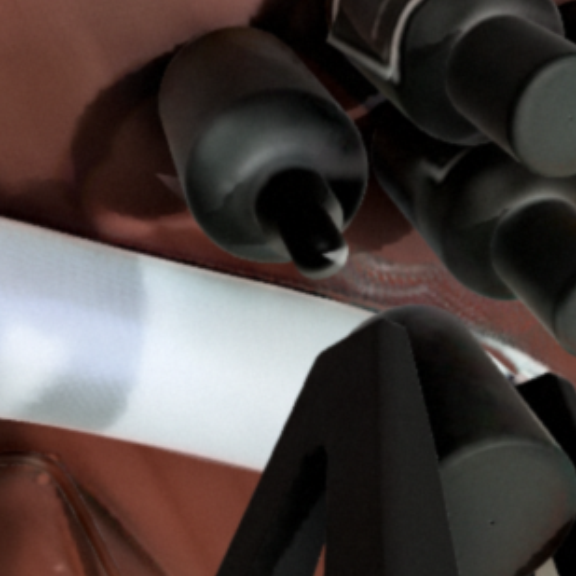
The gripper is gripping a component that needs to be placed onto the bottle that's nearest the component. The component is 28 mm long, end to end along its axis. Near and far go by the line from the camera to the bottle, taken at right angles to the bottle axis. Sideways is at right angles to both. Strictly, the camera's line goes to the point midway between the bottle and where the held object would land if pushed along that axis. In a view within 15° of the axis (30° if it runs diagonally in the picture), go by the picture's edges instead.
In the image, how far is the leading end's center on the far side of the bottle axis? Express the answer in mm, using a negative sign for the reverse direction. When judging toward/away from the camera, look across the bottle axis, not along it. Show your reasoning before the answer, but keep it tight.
Leading end at (401, 372), bottle at (320, 254)
Gap along the axis ≈ 33.3 mm
Pushed straight on, it lands at (334, 257)
Its miss has a component of 9.2 px further from the camera
Scale that way ≈ 5.38 px/mm
Offset = 9.2 / 5.38 = 1.7 mm
So: 1.7

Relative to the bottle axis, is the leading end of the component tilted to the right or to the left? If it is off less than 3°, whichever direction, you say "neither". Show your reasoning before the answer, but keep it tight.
Leading end at (401, 372)
20 mm back along its center line: (461, 471)
If it were straight, that would be at (459, 473)
The difference has a component of 1.7 px to the right
At about 9.04 px/mm, that's 1.7 / 9.04 = 0.2 mm
Its rear end leans asin(0.2 / 20) = 1° that way, so its leading end points to the left
So: neither

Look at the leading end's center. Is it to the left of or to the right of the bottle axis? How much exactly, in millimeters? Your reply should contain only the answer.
right, 1.6 mm
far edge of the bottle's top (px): (333, 275)
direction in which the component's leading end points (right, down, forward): [-0.28, -0.37, 0.88]
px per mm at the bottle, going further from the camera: 5.4
